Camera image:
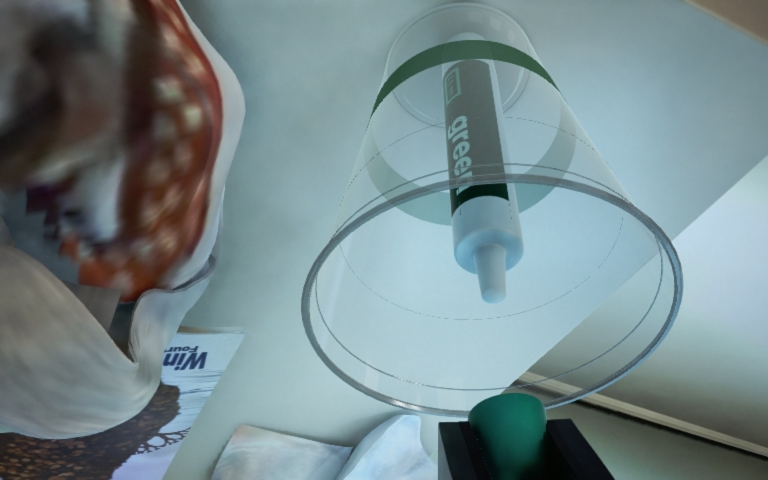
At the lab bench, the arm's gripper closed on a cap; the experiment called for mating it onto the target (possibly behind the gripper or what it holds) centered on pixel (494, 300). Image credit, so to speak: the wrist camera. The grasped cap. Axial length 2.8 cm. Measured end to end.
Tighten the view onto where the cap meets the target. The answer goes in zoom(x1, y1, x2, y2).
zoom(370, 170, 680, 480)
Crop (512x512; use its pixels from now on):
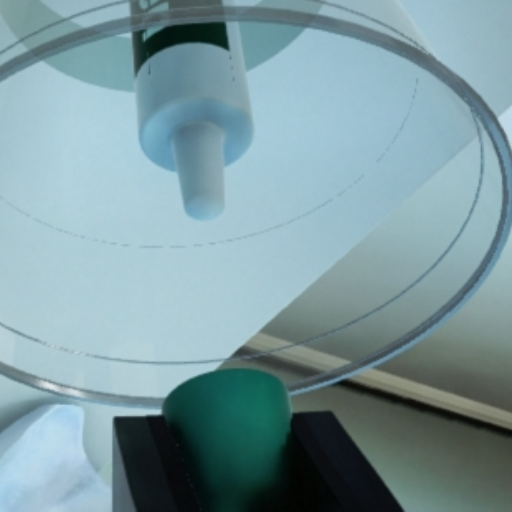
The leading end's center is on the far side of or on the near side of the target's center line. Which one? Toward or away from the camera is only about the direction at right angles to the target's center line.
far side
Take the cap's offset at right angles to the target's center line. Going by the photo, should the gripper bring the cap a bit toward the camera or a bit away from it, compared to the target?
A bit toward the camera, 8.1 mm.
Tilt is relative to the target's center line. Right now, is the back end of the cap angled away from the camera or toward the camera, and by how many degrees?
Away from the camera, 1.8 degrees
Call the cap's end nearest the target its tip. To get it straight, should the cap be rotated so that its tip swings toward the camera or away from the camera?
Away from the camera
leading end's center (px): (223, 398)
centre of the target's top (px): (205, 215)
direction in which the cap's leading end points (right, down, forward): [0.01, -0.74, 0.68]
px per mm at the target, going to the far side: 4.4
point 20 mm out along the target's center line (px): (220, 330)
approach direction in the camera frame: [0.01, -0.71, 0.70]
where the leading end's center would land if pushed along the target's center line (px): (204, 249)
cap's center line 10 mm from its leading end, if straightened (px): (231, 465)
